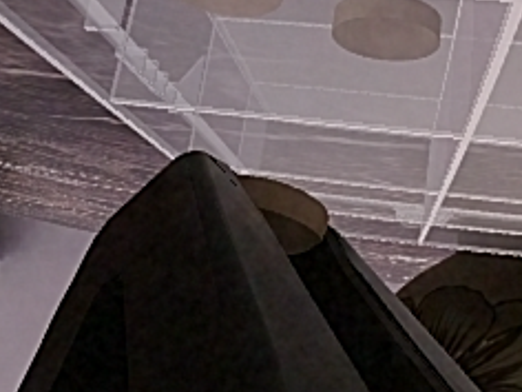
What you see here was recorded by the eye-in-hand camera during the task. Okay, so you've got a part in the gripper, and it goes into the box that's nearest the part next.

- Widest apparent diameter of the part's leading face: 125 px
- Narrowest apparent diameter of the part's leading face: 48 px
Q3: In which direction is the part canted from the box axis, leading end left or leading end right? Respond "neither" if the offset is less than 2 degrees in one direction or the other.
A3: Right
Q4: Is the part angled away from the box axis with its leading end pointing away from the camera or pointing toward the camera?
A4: Away
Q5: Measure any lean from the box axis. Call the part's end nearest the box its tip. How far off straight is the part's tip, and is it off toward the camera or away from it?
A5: 13°, away from the camera
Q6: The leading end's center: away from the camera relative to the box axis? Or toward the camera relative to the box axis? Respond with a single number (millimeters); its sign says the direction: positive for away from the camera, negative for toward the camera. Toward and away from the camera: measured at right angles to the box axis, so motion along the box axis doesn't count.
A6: -2.7
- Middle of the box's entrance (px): (297, 154)
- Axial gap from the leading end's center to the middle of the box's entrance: 4.4 mm
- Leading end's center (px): (270, 189)
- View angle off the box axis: 78 degrees
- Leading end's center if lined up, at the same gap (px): (290, 197)
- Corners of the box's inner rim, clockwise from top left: (113, 103), (461, 139), (439, 193), (186, 163)
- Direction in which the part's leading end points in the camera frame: [0.28, -0.85, 0.45]
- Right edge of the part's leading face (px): (331, 204)
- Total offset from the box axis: 3.4 mm
